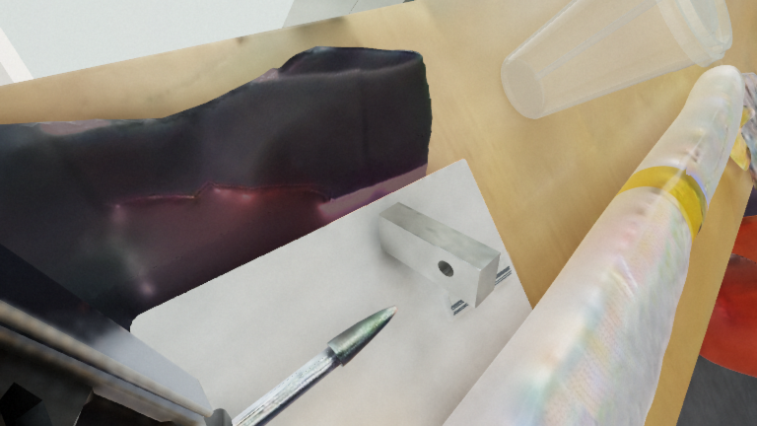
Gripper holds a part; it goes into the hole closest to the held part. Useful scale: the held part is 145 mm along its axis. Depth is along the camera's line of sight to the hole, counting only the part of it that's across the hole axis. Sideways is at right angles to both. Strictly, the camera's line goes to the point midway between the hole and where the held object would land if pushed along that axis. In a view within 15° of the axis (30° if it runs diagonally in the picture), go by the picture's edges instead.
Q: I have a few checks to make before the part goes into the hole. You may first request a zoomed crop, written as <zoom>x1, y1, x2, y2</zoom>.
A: <zoom>340, 210, 500, 370</zoom>
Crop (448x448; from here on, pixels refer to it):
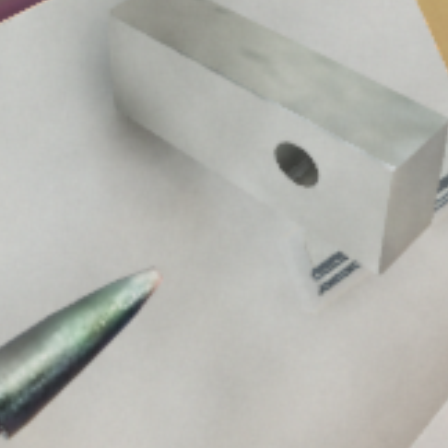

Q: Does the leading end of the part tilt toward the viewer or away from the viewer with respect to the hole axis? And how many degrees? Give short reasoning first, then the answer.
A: Leading end at (157, 272)
20 mm back along its center line: (43, 363)
If it were straight, that would be at (50, 362)
The difference has a component of 6.9 px away from the viewer
At about 2.55 px/mm, that's 6.9 / 2.55 = 2.7 mm
Its tail end leans asin(2.7 / 20) = 8° that way, so its leading end points toward the viewer
Answer: 8° toward

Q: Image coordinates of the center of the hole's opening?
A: (296, 164)

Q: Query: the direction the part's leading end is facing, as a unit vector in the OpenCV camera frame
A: [0.77, -0.48, 0.42]

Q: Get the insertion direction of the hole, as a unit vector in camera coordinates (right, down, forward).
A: [0.72, -0.43, 0.54]

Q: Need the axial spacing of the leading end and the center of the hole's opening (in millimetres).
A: 29.9

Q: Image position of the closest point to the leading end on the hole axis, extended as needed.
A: (163, 276)

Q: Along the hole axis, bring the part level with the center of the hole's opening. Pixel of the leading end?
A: (290, 161)
